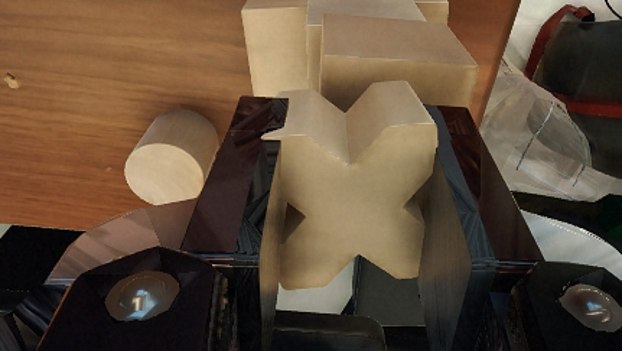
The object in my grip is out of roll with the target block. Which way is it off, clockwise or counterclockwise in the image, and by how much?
Counterclockwise, by 9°.

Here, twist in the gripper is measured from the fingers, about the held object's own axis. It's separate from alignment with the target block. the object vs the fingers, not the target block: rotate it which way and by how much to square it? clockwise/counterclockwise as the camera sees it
clockwise, 9°

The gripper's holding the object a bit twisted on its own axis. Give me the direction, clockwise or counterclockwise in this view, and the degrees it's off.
Counterclockwise, 9°

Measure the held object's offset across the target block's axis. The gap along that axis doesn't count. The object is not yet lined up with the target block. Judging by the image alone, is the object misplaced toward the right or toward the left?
Toward the left

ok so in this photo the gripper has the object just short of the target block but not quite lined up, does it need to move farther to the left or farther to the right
farther to the right

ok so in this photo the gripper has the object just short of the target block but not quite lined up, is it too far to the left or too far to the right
too far to the left

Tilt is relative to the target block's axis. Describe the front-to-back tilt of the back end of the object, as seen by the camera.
Leaning toward the camera
